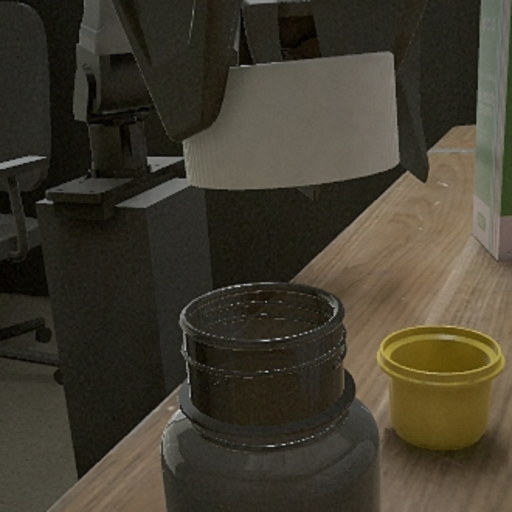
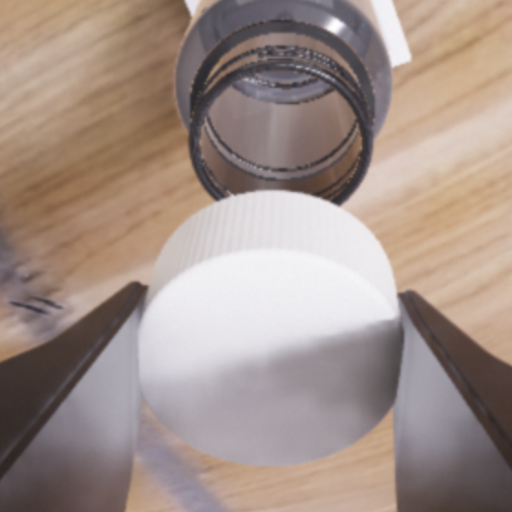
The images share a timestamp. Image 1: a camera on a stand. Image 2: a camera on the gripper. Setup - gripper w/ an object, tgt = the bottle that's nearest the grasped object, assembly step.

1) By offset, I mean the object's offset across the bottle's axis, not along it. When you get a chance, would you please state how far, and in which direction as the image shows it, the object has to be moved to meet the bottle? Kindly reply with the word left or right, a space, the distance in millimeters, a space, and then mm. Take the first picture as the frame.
left 7 mm
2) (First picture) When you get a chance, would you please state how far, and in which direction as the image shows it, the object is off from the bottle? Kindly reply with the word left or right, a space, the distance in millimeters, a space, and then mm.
right 7 mm
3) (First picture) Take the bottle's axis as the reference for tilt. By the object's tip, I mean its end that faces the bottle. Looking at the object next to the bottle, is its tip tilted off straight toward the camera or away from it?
Its tip is tilted off toward the camera.
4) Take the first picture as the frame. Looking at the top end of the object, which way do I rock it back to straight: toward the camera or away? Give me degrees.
Toward the camera, 4°
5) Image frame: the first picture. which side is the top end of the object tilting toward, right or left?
left
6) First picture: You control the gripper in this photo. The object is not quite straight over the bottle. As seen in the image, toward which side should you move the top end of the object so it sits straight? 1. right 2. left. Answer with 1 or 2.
1
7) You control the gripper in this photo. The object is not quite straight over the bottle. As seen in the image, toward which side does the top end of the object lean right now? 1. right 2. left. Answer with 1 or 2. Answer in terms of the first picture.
2
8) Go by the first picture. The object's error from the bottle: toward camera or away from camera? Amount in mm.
Toward camera, 9 mm.
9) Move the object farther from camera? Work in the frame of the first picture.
Yes
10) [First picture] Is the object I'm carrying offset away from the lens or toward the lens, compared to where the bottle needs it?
It's offset toward the lens.
